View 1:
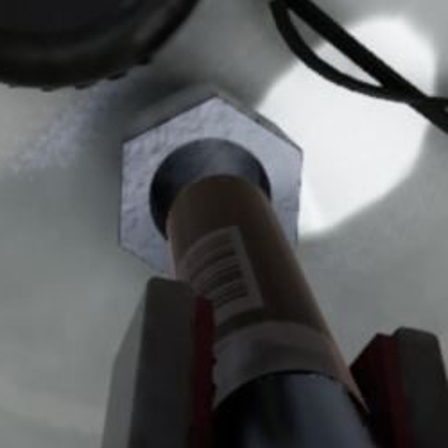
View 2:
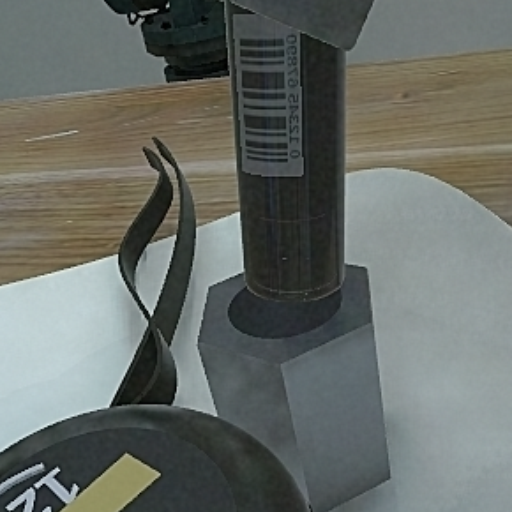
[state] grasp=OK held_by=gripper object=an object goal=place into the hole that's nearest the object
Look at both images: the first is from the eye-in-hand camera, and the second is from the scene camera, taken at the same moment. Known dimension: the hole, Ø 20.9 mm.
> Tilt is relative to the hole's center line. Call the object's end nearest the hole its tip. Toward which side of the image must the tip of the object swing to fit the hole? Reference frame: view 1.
Right
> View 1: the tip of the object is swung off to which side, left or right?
left
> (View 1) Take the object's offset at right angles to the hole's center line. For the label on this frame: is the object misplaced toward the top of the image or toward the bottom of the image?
Bottom
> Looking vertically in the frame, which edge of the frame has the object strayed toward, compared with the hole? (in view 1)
The bottom edge
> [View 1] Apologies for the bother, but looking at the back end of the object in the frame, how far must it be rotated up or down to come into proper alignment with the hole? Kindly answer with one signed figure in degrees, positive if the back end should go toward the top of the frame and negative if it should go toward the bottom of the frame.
+10°
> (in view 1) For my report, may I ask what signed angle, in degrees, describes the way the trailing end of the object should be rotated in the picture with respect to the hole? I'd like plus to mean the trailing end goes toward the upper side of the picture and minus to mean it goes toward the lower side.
+10°
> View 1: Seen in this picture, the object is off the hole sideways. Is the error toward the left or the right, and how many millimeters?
Toward the right, 1.5 mm
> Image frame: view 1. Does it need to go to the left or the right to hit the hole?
left
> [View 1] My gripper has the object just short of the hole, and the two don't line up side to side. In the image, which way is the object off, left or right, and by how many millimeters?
Right, 1.5 mm
